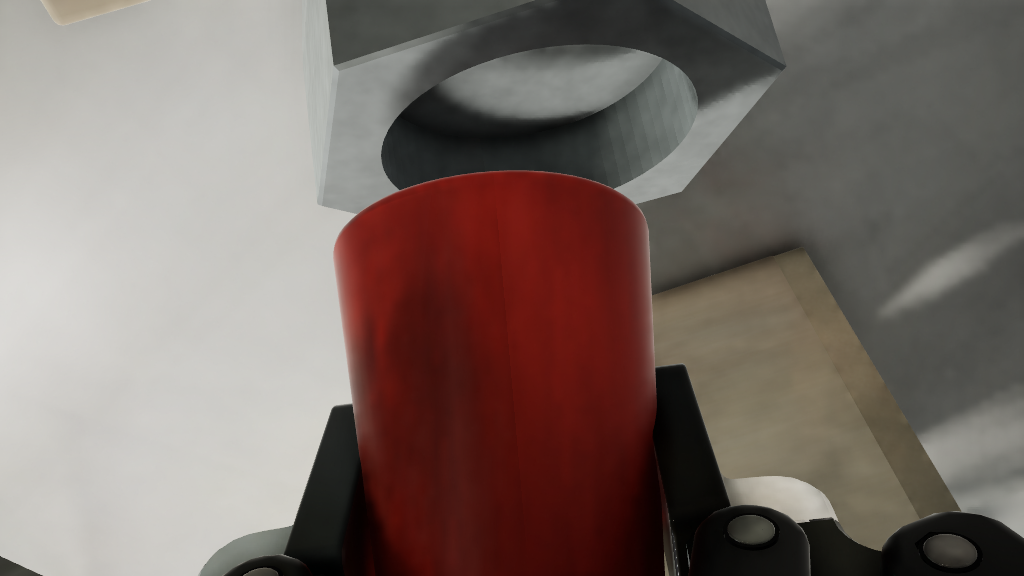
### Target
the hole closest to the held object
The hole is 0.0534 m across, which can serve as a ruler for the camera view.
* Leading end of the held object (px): (490,240)
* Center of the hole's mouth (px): (540,142)
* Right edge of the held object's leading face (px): (645,222)
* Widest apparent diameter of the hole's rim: 322 px
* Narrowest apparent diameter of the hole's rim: 158 px
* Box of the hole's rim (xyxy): [381, 44, 697, 214]
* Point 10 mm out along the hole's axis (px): (551,194)
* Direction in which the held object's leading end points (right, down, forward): [-0.09, -0.93, 0.36]
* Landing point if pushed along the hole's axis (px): (471,128)
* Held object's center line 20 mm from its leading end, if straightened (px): (512,365)
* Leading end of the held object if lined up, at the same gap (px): (562,248)
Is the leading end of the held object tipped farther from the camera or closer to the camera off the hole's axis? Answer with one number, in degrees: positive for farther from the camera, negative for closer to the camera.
1
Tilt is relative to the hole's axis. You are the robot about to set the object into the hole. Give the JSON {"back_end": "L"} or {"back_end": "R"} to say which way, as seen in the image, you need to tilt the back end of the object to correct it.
{"back_end": "R"}
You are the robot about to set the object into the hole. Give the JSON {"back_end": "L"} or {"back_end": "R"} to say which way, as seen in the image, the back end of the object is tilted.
{"back_end": "L"}
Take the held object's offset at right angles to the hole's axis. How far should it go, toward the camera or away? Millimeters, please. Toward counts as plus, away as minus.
-8.6 mm
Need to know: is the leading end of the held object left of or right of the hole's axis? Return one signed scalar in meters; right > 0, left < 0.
-0.0107
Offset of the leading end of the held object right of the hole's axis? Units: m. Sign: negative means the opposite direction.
-0.0107
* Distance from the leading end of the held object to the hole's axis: 0.0137 m
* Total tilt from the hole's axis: 4 degrees
